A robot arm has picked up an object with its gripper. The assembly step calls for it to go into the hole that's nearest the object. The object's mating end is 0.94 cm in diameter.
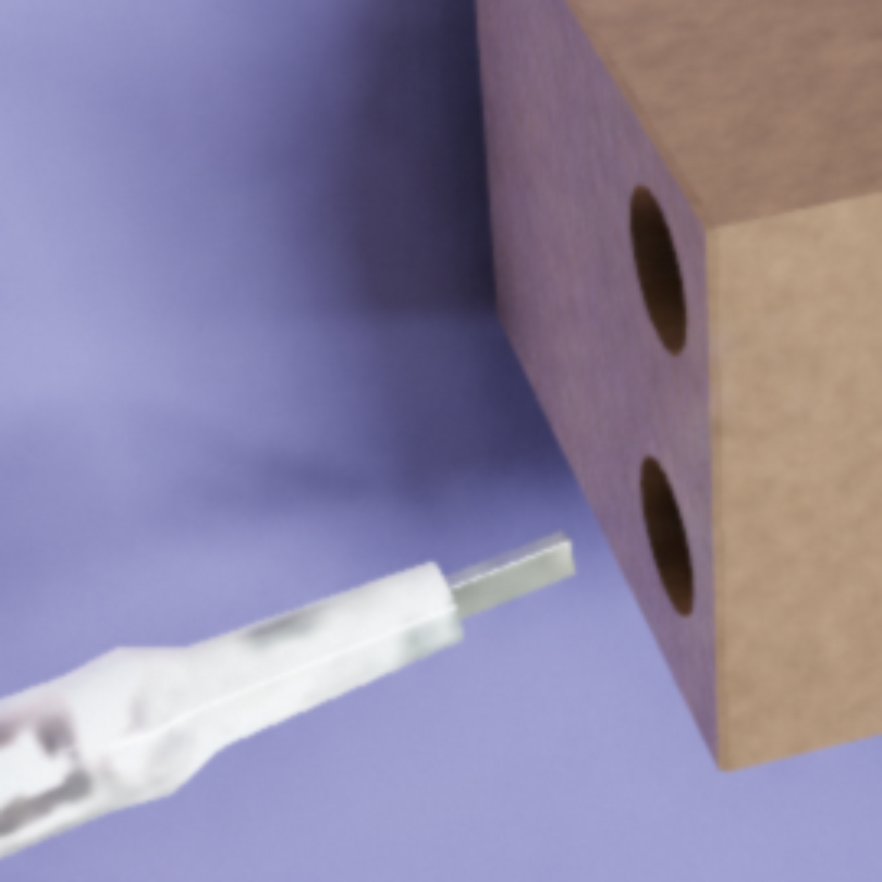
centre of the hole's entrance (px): (666, 536)
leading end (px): (569, 551)
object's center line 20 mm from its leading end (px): (274, 669)
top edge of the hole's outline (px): (647, 454)
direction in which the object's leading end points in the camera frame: [0.92, -0.33, 0.19]
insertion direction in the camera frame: [0.96, -0.20, 0.18]
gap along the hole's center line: 6 mm
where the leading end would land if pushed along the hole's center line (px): (655, 531)
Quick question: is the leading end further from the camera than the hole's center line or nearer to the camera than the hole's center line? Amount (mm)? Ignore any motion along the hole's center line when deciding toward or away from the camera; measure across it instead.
3 mm further
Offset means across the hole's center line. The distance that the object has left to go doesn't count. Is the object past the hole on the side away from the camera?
Yes
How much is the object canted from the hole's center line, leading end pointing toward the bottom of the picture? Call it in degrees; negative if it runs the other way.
-8.3
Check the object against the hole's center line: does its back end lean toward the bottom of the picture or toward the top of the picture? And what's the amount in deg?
8.3 degrees down
